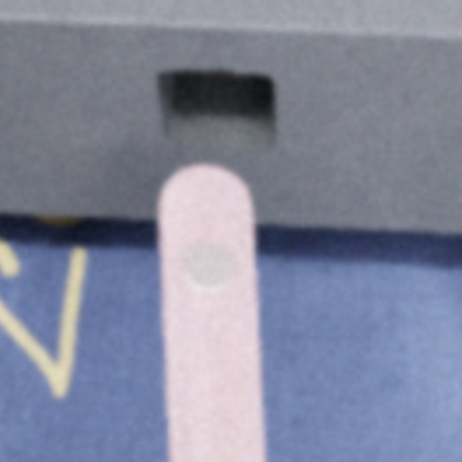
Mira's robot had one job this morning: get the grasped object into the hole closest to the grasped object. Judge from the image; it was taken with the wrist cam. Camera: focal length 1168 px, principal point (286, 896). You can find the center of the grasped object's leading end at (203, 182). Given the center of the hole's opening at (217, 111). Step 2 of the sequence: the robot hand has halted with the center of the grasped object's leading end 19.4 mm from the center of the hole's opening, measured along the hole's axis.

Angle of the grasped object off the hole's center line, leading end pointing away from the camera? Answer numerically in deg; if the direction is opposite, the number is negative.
-8.0

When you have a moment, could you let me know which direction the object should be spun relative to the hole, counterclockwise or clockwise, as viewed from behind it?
Counterclockwise

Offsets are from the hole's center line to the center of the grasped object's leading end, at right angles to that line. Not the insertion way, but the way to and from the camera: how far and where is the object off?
8 mm too close to the camera

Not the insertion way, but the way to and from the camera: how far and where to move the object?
8 mm farther from the camera

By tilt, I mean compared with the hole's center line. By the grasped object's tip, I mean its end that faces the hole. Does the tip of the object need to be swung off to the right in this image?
Yes.

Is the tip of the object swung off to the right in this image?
No.

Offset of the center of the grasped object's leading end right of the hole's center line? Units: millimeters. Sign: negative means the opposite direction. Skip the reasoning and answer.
-1

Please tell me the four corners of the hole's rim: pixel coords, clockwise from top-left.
(155, 68), (274, 73), (276, 150), (165, 146)

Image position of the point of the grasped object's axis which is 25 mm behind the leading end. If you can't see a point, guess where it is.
(212, 378)

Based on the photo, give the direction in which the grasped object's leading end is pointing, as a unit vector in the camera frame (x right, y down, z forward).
[-0.05, -1.00, 0.06]

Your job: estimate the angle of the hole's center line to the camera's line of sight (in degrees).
44.4°

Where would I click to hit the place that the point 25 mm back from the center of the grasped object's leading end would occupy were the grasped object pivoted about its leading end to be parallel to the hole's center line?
(187, 360)

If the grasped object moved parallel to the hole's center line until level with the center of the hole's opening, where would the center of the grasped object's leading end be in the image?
(215, 53)
